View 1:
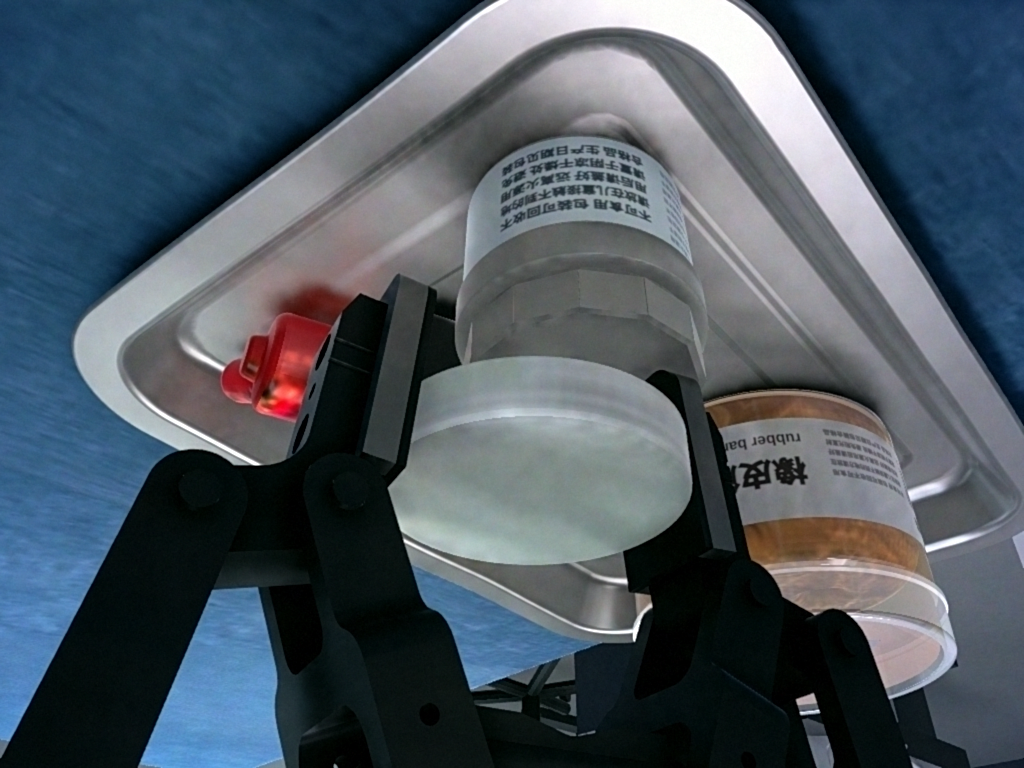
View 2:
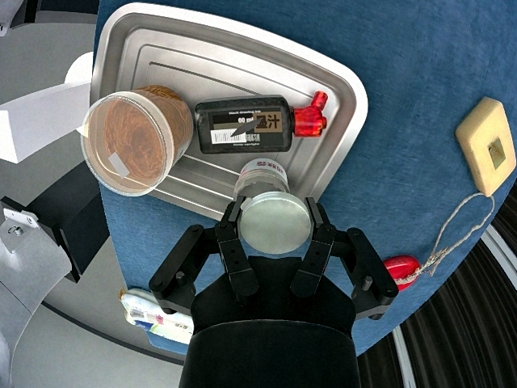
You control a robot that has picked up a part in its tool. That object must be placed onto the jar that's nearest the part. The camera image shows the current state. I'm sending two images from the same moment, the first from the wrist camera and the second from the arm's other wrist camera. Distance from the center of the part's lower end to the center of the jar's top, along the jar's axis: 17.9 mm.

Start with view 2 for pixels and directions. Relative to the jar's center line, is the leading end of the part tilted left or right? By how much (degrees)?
0 deg
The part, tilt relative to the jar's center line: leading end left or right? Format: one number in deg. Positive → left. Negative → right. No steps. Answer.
0
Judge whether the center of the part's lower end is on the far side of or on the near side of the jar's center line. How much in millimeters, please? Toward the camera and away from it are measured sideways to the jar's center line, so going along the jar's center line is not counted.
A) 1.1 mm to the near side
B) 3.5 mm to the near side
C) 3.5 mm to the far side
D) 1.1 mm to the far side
D
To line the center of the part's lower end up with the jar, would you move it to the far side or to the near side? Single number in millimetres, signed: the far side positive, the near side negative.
-1.1
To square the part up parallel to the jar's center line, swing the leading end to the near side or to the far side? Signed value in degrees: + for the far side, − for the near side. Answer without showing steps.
-1
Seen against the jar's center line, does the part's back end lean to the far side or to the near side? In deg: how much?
1 deg to the near side
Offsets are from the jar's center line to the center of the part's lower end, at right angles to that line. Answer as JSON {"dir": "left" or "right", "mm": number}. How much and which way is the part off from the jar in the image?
{"dir": "right", "mm": 12.5}
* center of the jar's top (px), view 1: (583, 387)
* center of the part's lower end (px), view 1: (531, 446)
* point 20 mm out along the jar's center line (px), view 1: (588, 478)
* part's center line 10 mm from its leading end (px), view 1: (532, 497)
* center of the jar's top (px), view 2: (260, 205)
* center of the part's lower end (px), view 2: (275, 220)
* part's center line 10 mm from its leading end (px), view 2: (275, 228)
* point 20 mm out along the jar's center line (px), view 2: (259, 220)
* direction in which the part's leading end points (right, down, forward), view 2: [0.07, -0.50, 0.86]
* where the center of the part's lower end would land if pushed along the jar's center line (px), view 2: (275, 207)
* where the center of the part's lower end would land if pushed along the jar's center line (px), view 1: (530, 363)
